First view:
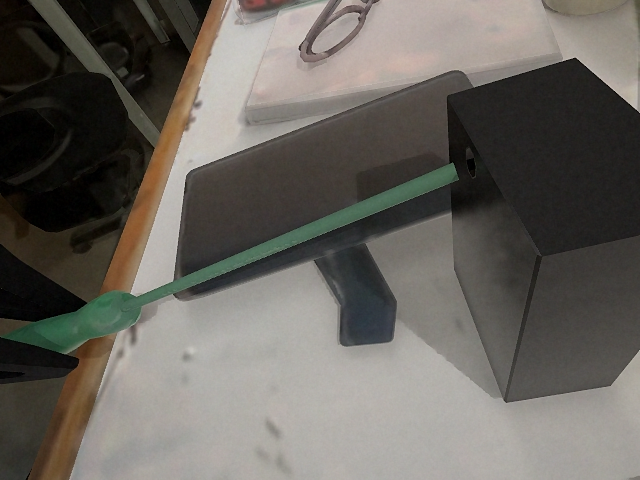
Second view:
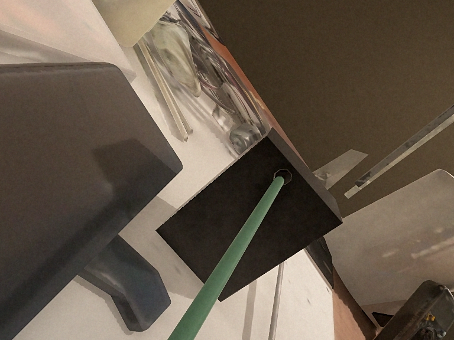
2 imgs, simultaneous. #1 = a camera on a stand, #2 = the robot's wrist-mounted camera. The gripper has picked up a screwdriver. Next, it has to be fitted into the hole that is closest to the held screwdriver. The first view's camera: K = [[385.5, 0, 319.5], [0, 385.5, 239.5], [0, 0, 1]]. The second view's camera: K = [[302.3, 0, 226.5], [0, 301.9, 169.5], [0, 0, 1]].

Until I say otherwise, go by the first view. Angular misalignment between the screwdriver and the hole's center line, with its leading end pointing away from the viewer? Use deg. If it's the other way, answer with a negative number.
-9
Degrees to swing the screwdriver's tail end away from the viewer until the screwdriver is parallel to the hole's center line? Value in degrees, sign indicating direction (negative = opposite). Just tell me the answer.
-9
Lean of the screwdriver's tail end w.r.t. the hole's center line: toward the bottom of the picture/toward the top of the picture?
down
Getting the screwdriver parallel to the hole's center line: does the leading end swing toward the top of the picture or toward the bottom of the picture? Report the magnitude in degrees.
8° down
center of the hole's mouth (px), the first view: (470, 163)
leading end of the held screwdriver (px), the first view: (456, 171)
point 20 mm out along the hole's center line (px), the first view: (394, 183)
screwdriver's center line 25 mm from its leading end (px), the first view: (369, 206)
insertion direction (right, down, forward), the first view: [0.96, -0.24, -0.16]
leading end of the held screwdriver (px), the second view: (279, 180)
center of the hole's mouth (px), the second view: (282, 177)
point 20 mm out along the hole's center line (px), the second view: (280, 189)
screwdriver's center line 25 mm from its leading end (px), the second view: (265, 204)
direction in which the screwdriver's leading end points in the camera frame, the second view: [0.39, -0.36, 0.85]
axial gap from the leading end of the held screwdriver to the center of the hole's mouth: 3.6 mm
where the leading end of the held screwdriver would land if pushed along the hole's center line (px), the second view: (279, 178)
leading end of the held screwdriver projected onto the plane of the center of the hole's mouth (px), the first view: (470, 167)
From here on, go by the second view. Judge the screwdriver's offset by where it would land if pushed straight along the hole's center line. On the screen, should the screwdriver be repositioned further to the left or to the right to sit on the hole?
It should be repositioned further to the right.
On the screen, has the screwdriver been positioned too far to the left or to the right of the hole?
It has been positioned too far to the left.
